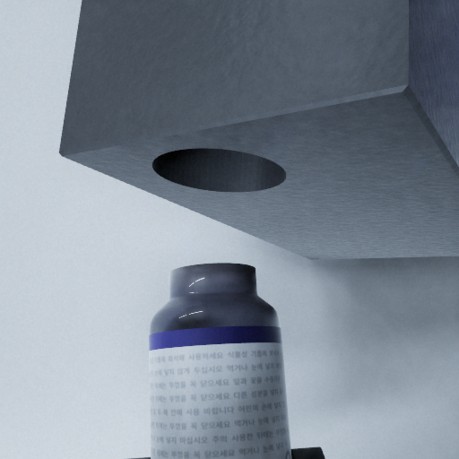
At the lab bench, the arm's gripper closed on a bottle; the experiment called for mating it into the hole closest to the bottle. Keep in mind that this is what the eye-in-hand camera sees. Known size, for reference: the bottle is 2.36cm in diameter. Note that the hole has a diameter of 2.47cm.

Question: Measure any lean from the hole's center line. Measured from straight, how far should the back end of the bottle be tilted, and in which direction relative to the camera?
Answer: 3°, away from the camera
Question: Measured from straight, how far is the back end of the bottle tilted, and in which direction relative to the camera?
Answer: 3°, toward the camera
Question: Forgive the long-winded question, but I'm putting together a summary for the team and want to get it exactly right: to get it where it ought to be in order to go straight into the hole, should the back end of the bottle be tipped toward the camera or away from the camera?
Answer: Away
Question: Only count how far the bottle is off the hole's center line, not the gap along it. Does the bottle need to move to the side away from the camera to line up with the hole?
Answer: No
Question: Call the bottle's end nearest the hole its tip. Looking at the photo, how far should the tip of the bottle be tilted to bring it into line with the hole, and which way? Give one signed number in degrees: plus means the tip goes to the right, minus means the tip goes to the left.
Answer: 7°
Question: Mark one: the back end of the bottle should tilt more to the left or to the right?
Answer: left
